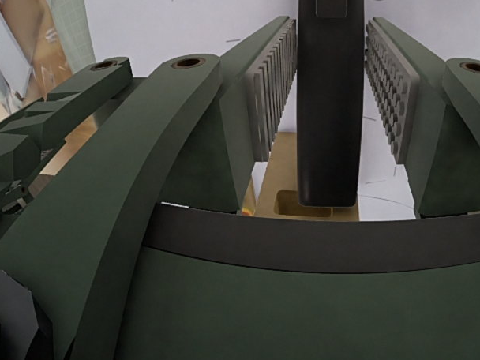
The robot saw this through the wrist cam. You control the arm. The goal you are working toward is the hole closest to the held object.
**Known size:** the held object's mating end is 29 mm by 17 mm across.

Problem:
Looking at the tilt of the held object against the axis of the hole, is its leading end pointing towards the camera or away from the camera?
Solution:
towards
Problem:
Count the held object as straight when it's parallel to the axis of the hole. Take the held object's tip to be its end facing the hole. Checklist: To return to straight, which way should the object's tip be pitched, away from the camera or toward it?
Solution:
The tip should be pitched 12° away from the camera.
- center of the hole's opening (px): (303, 203)
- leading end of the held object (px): (327, 198)
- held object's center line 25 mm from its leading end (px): (328, 155)
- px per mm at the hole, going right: 2.0
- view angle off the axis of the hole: 42°
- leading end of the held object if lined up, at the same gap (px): (303, 199)
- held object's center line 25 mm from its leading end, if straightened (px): (329, 161)
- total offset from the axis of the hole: 11.9 mm
